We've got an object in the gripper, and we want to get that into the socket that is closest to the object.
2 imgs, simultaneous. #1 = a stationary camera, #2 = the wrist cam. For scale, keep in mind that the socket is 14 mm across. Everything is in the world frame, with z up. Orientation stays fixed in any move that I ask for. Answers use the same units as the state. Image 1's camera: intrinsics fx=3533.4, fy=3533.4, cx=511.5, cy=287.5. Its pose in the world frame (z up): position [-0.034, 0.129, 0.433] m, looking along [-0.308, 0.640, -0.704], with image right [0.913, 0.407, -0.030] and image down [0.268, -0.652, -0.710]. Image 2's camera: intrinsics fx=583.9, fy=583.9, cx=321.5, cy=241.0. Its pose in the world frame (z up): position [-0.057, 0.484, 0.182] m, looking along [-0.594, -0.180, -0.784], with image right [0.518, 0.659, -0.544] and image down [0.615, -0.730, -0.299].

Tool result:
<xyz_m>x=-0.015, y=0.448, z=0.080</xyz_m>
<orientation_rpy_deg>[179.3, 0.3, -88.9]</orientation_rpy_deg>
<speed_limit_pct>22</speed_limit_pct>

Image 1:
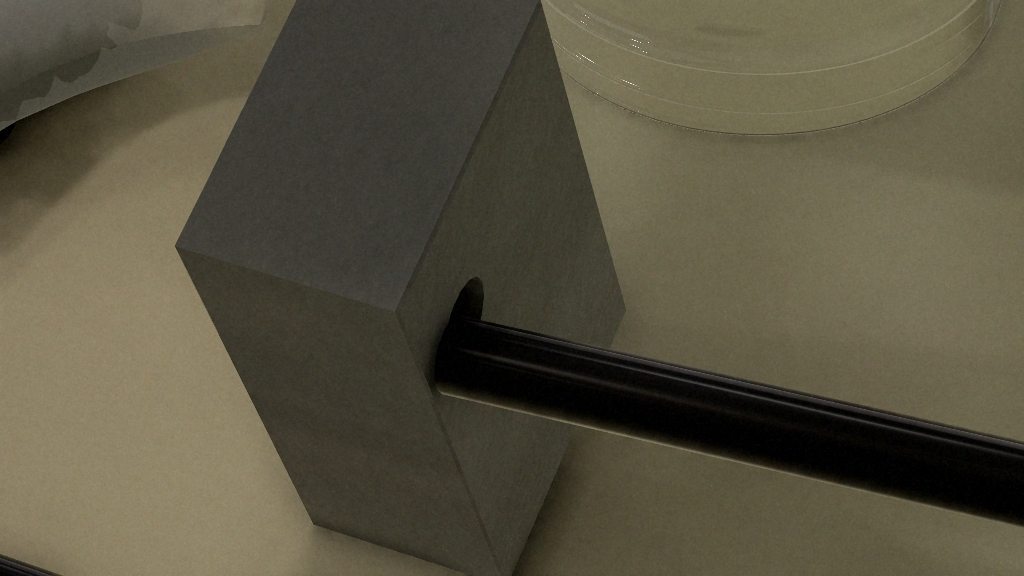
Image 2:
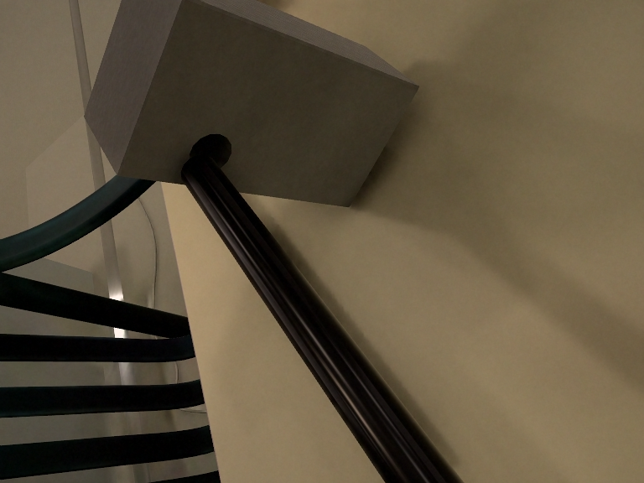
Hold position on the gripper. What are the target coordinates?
x=-0.015, y=0.448, z=0.080
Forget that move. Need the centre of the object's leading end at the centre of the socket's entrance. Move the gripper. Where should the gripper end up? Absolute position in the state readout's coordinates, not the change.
x=-0.016, y=0.454, z=0.080
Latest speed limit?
22%
